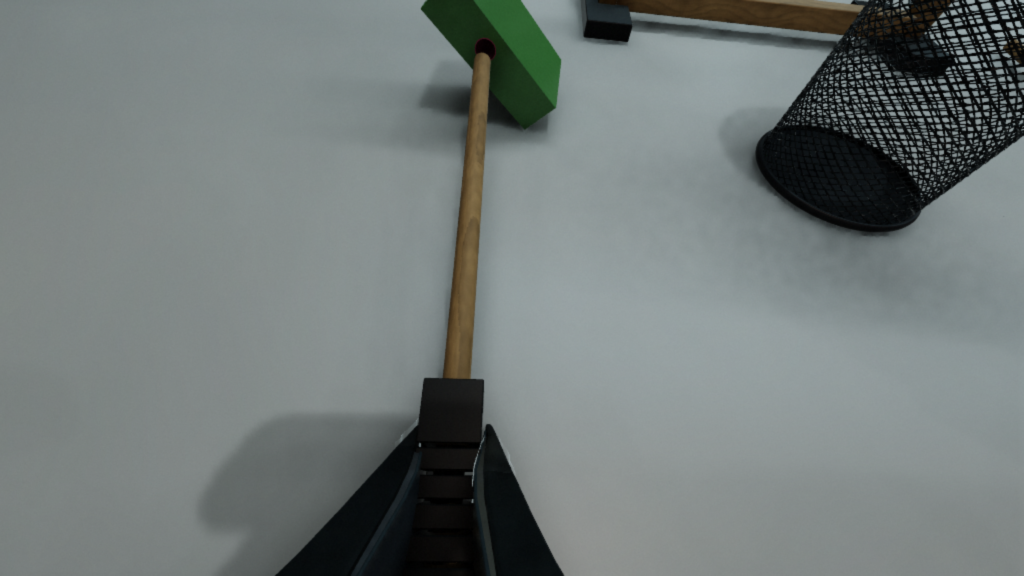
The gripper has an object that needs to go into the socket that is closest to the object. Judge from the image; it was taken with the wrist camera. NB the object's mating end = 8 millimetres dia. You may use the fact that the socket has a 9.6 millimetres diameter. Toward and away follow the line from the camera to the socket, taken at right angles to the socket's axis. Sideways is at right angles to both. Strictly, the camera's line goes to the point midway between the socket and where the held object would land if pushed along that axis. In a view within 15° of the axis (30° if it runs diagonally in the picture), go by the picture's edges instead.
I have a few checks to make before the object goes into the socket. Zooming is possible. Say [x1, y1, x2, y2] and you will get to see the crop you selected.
[430, 30, 530, 130]
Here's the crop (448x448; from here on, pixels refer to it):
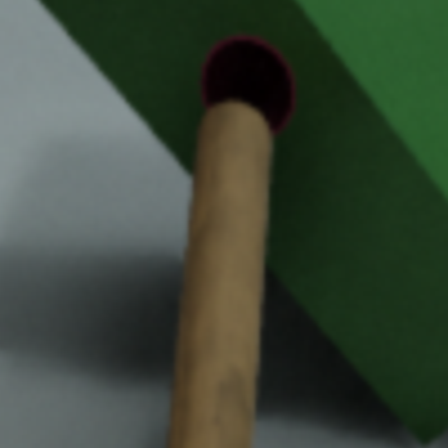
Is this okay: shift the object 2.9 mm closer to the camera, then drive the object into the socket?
No. Swing the object's back end 8° left and 3° closer to the camera, pivoting on its leading end. Then make that move, and push it straight in.
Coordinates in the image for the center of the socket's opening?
x=247, y=89
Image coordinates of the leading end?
x=235, y=132
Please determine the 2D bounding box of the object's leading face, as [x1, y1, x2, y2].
[197, 94, 272, 169]
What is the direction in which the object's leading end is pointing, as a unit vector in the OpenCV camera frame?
[0.01, -0.89, 0.46]
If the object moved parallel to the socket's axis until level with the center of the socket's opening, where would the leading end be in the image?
x=240, y=117
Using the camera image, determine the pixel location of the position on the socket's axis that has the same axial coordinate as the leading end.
x=242, y=105
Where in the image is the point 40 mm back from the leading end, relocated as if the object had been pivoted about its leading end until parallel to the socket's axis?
x=162, y=341
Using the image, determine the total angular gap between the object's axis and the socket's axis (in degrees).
9°
